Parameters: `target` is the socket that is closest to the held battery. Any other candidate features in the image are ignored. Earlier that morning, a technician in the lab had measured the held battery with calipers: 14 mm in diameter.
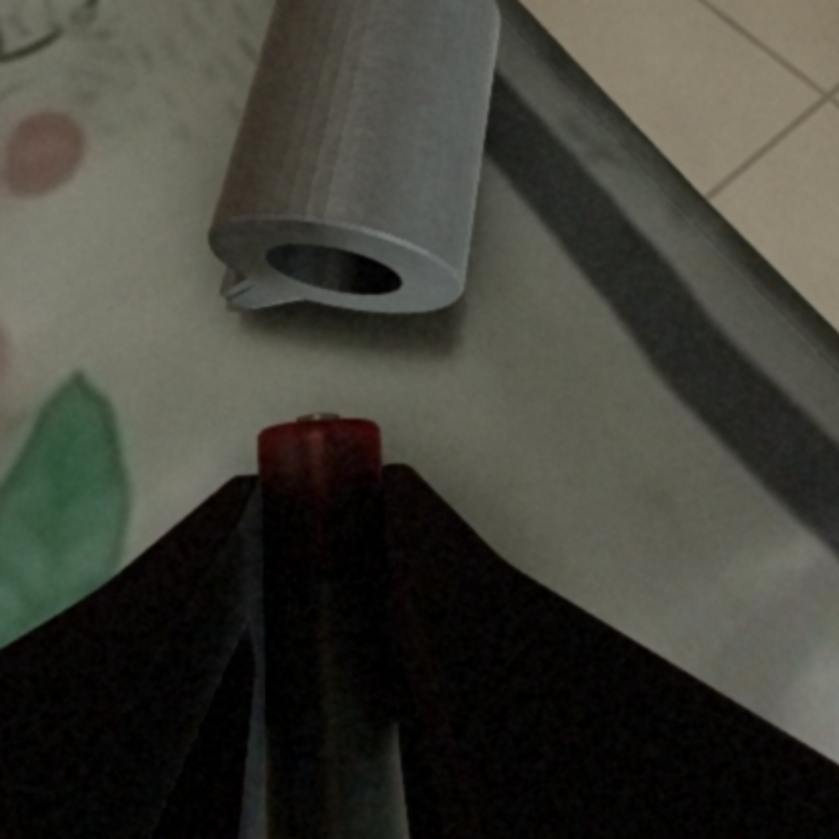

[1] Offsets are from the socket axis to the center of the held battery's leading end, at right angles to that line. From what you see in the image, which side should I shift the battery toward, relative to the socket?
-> The left
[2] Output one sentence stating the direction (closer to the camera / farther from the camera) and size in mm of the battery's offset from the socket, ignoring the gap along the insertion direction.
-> The battery is 4.7 mm closer to the camera.
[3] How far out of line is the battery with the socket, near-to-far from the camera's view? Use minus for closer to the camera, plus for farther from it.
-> -4.7 mm
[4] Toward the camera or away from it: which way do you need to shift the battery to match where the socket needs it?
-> Away
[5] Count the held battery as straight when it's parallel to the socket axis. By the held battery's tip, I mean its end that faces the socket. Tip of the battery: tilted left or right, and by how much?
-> Left by 15°
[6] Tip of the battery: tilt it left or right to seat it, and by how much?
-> Right by 15°
